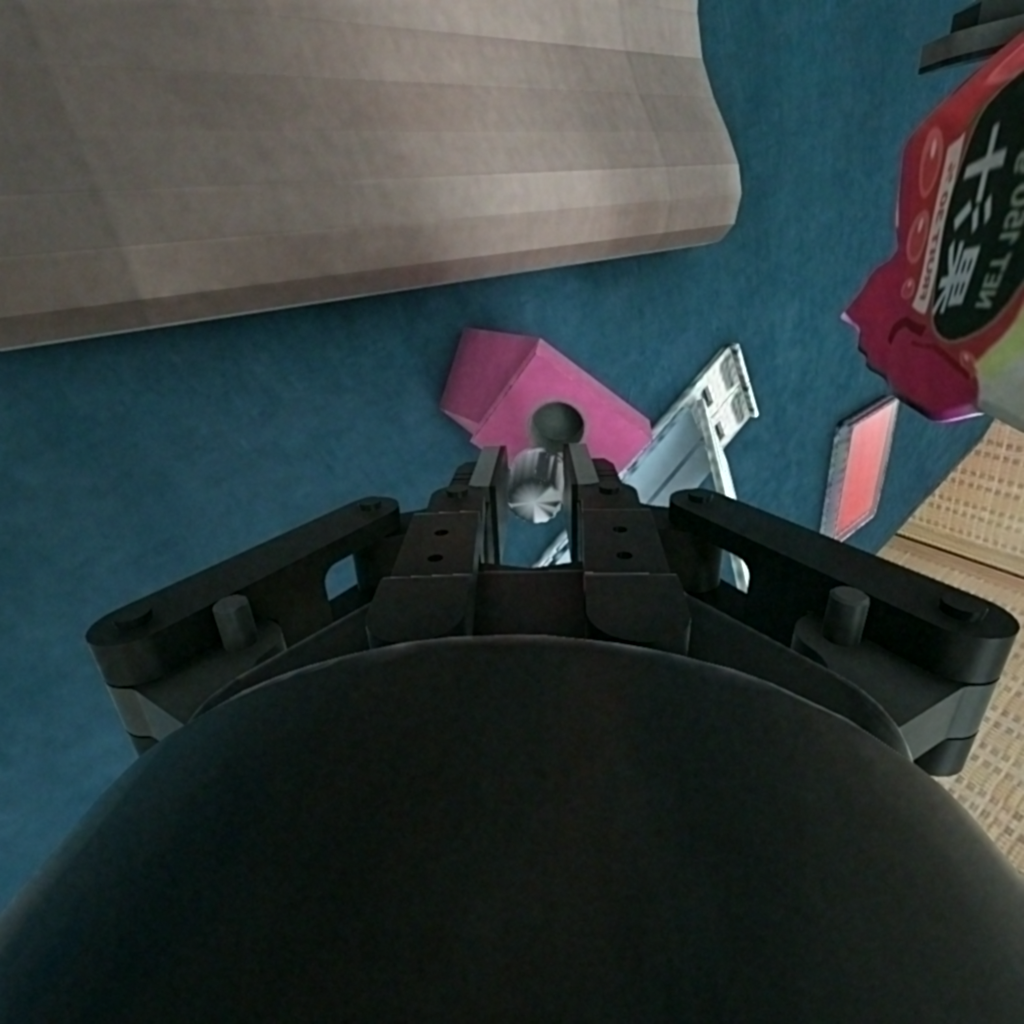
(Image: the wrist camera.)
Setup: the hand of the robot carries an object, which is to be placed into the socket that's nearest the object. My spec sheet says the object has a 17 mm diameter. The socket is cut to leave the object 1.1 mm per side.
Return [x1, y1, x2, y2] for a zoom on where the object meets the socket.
[490, 380, 660, 550]
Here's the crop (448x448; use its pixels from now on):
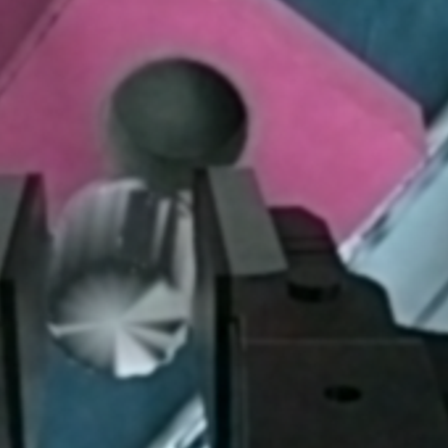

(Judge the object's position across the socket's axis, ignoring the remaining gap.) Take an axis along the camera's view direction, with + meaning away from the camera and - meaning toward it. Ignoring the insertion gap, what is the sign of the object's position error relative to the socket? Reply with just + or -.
+

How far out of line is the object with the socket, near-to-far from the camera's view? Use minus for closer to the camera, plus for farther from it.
+2.6 mm

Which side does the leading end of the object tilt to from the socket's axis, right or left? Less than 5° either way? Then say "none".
none

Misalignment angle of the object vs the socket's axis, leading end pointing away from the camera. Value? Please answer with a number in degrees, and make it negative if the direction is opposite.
-1

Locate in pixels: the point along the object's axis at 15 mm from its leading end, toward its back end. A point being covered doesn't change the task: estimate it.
(118, 307)

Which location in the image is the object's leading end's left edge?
(57, 228)

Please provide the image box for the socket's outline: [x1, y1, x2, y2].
[104, 58, 248, 191]

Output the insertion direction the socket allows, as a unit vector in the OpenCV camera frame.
[0.13, -0.54, 0.83]

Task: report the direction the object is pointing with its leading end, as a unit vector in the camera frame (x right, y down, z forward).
[0.12, -0.56, 0.82]

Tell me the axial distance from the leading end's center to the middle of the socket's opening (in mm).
28.2 mm

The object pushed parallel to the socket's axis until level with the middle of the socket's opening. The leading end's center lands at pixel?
(147, 140)

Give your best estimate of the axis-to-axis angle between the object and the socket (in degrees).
2°
